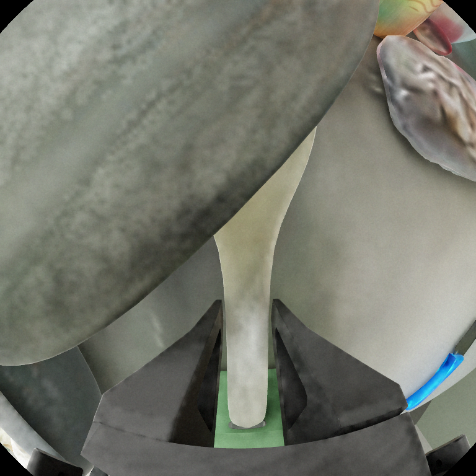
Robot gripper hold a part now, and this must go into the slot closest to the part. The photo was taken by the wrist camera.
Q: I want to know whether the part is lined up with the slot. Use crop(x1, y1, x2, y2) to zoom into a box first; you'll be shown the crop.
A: crop(190, 340, 290, 440)
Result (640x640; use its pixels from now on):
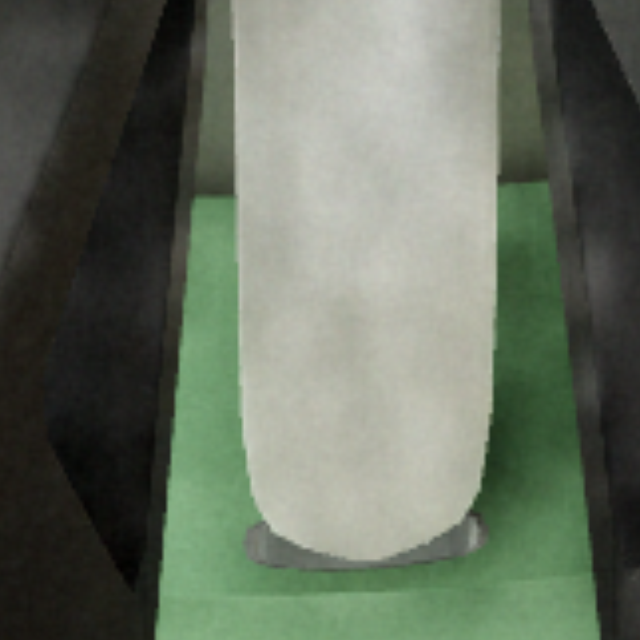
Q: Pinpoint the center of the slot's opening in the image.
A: (366, 538)
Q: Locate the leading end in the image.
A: (366, 534)
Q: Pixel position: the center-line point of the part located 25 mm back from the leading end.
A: (367, 420)
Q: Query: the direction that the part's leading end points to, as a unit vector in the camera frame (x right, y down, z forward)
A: [0.02, 0.99, 0.15]
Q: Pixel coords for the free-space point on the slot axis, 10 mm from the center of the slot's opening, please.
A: (366, 497)
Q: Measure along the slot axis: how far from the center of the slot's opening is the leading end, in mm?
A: 3 mm
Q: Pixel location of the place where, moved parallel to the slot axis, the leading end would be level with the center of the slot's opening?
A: (366, 548)
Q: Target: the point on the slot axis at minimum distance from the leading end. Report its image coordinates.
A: (366, 525)
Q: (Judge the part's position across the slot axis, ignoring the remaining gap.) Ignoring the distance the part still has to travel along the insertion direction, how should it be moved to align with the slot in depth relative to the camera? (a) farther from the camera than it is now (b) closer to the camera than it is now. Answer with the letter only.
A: a
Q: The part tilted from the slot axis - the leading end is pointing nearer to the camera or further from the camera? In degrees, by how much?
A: 1° nearer
